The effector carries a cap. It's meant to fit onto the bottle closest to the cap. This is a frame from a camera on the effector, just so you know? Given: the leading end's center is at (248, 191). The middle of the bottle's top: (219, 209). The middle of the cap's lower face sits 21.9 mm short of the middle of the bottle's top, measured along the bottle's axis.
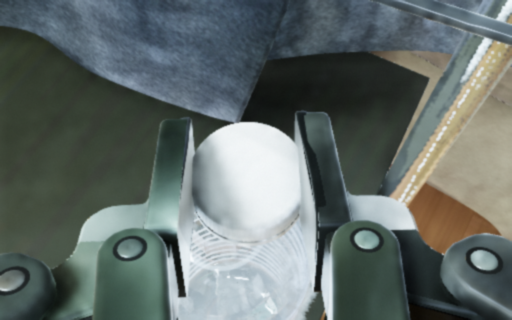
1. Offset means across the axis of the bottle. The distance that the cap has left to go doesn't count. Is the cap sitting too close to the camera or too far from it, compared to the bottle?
Too close

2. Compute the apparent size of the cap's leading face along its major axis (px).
114 px

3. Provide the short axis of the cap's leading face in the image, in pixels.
105 px

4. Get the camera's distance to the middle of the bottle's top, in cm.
16.4 cm

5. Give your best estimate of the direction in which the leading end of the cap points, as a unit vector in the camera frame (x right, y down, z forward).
[0.01, 0.42, 0.91]

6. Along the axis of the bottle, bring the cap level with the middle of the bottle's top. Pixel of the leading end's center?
(248, 220)

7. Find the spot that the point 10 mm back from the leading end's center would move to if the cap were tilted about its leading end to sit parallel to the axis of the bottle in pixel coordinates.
(248, 175)

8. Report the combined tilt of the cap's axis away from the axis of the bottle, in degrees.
1°
